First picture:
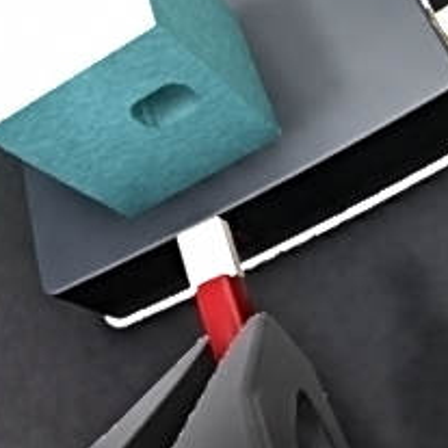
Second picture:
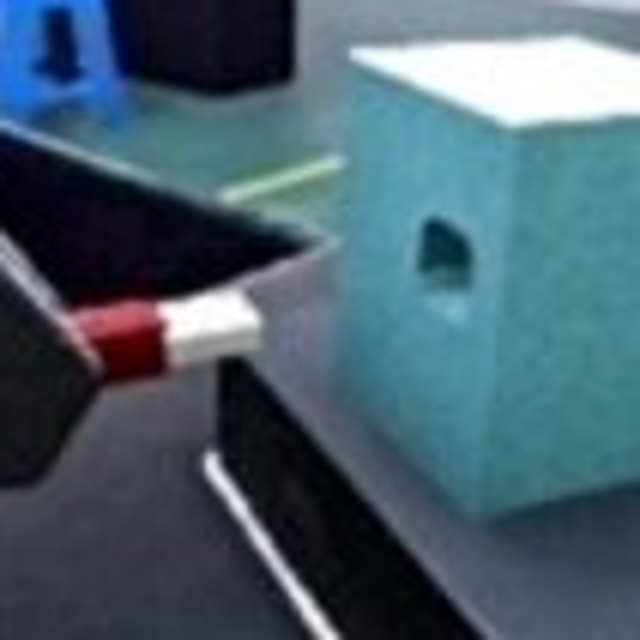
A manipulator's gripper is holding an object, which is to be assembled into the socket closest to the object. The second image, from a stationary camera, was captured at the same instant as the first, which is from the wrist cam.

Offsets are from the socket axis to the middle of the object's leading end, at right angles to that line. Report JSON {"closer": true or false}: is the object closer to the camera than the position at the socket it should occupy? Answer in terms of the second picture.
{"closer": false}
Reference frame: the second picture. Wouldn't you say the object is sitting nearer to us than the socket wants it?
No
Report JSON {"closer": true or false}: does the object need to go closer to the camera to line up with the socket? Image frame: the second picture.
{"closer": true}
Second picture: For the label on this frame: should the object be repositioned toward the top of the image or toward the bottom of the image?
Top
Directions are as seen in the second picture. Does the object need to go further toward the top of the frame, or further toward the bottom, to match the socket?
Further toward the top
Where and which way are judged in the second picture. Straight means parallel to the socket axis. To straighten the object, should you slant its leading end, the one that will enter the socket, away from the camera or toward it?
away
